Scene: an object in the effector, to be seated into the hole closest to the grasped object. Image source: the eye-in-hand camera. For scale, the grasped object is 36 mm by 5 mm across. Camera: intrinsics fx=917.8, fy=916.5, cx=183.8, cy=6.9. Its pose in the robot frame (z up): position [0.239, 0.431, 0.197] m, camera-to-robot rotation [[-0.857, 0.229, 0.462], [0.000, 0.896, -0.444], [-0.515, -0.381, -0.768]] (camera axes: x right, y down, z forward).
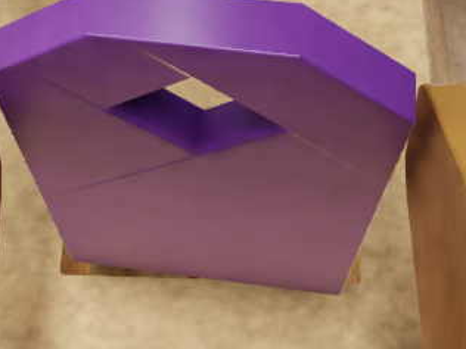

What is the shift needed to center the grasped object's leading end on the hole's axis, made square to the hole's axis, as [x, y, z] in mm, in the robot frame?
[-0.4, -2.5, -0.4]
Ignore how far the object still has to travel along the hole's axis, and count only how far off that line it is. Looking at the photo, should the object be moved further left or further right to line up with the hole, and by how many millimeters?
Further right, 0.7 mm
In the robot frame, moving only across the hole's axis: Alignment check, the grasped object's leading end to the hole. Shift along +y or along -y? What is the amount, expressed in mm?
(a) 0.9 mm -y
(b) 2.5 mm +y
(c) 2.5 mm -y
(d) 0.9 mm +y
c
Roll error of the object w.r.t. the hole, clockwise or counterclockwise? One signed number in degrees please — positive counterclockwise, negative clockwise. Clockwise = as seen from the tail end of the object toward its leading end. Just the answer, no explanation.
-5
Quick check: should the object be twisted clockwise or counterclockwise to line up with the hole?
counterclockwise
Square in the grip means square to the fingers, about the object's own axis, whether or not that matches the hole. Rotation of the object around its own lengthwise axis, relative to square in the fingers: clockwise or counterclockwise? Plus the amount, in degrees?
Clockwise, 7°
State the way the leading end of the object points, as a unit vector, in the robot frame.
[0.49, 0.09, -0.87]
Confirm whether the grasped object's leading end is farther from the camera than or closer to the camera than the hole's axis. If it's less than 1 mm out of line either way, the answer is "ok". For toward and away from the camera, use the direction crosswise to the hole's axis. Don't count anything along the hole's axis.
Closer
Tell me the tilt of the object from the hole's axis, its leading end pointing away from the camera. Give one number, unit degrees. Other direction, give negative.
-1
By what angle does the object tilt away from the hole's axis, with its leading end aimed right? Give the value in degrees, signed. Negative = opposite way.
-1
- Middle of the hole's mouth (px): (209, 244)
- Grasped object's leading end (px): (205, 260)
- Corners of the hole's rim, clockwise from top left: (66, 206), (357, 214), (361, 284), (59, 274)
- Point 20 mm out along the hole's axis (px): (206, 196)
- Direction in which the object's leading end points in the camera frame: [0.03, 0.52, 0.85]
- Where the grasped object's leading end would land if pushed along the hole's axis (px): (206, 262)
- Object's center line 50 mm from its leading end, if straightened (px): (193, 104)
